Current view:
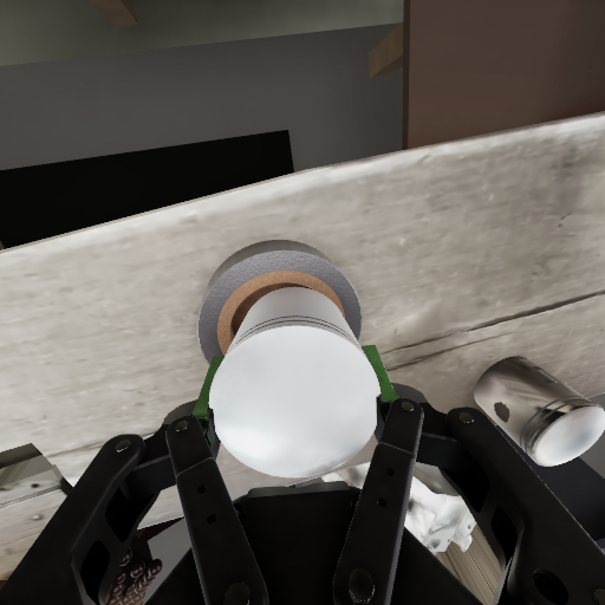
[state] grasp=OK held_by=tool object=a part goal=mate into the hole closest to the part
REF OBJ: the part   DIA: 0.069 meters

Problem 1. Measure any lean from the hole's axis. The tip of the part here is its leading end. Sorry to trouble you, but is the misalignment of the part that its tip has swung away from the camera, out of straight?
Yes

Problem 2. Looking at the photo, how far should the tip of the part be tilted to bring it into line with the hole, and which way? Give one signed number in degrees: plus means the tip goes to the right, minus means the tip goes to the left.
-6°

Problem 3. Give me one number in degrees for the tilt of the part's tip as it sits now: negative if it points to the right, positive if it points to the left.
-6°

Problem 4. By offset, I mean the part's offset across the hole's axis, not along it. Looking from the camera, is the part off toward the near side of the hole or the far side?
Far side

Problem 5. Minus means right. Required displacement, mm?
6 mm
